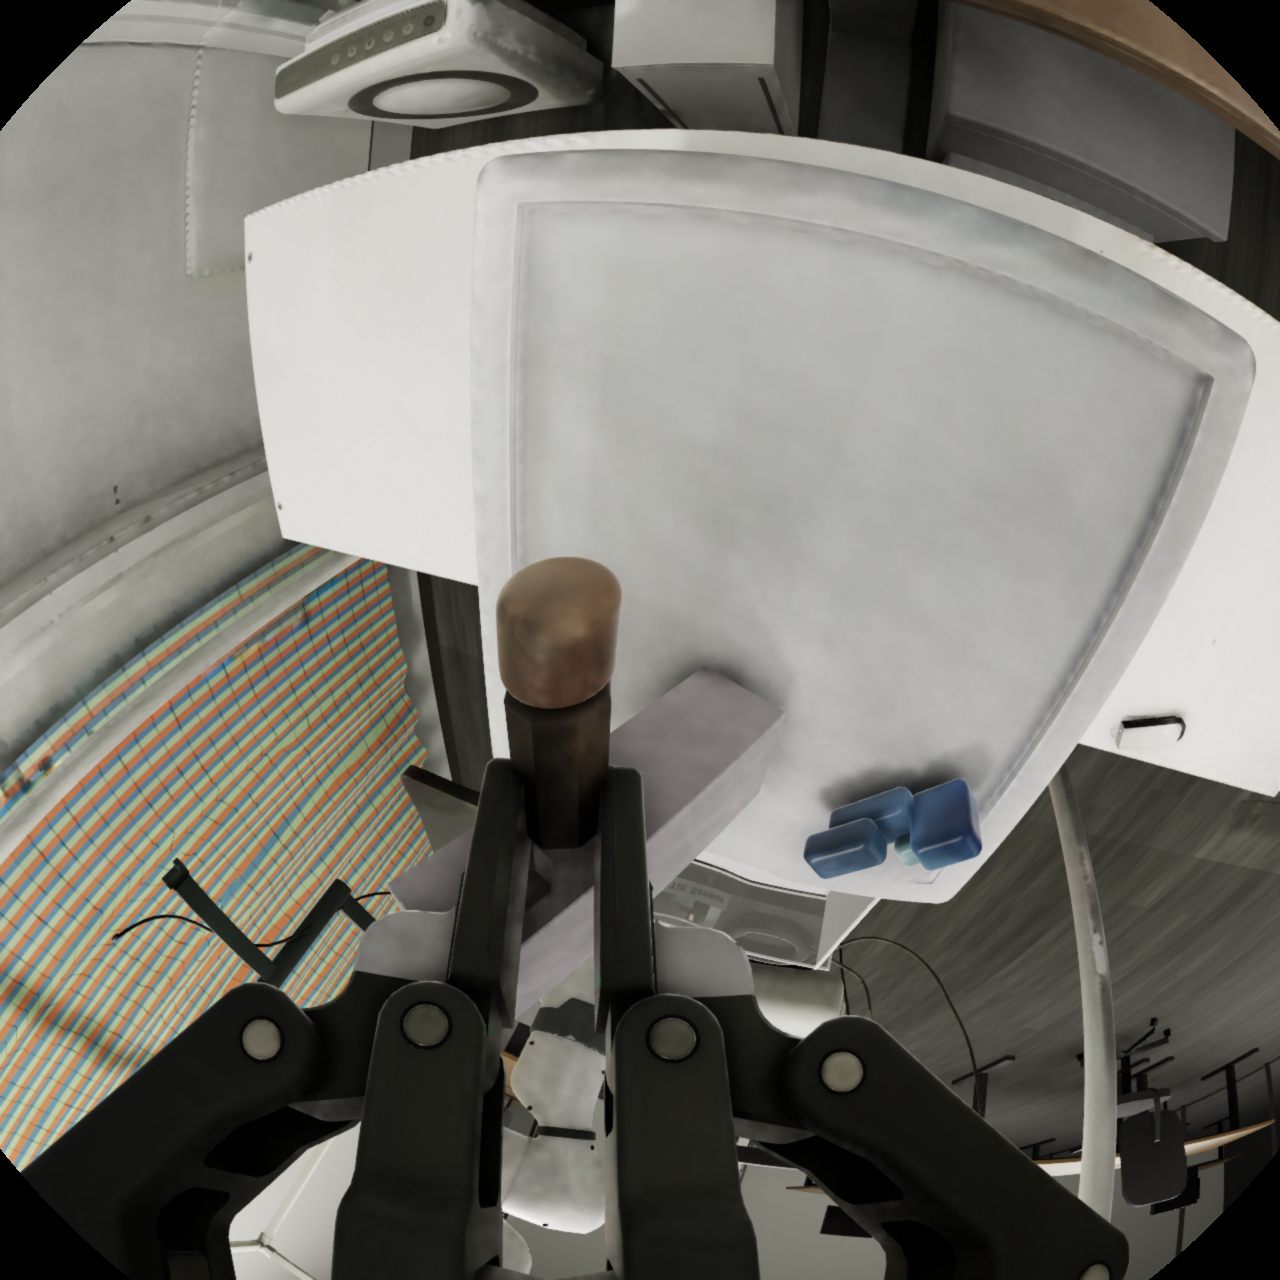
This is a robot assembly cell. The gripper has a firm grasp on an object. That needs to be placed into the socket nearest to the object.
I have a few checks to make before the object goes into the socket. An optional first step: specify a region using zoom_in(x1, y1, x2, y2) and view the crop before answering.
zoom_in(330, 560, 830, 1060)
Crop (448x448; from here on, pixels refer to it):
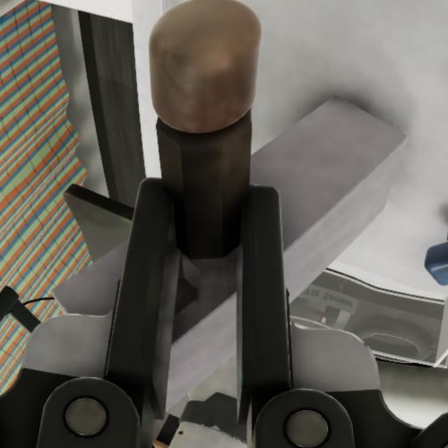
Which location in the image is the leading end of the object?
(209, 233)
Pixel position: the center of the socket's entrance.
(161, 283)
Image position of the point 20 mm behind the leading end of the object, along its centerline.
(204, 162)
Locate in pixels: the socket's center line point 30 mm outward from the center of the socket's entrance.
(143, 187)
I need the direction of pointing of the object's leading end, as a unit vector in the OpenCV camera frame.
[-0.06, 0.81, 0.58]
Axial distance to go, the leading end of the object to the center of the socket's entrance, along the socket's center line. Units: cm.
1.04 cm
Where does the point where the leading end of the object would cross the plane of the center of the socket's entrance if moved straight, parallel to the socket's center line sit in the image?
(210, 262)
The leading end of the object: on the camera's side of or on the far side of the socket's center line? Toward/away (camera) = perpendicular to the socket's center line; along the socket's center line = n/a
far side
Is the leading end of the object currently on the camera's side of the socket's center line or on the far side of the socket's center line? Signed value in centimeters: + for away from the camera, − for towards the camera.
0.40
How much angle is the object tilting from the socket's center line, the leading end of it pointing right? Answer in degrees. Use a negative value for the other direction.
1.0
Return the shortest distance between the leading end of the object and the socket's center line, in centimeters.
1.14
